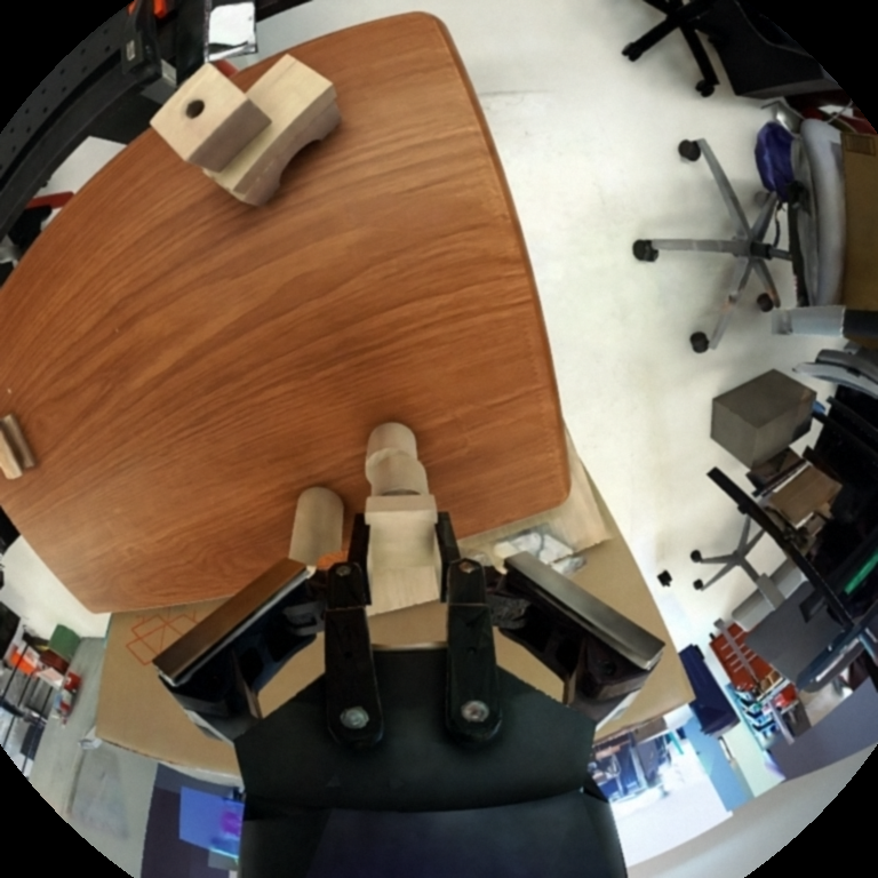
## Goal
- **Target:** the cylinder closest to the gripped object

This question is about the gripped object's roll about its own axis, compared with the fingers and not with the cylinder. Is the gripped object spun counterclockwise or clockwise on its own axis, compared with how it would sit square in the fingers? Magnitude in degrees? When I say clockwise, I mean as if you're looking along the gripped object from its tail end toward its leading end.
Counterclockwise, 2°
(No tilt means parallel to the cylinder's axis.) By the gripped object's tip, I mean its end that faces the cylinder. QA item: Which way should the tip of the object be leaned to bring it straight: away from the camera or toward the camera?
The tip should be leaned 10° toward the camera.
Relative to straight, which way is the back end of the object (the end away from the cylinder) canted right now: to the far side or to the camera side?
Camera side
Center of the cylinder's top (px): (401, 512)
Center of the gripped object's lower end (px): (401, 523)
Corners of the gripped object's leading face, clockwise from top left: (366, 496), (434, 493), (434, 547), (371, 550)
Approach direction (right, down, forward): [-0.11, -0.48, 0.87]
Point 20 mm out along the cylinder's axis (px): (402, 542)
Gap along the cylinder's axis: 7.5 mm
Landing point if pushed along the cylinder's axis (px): (401, 512)
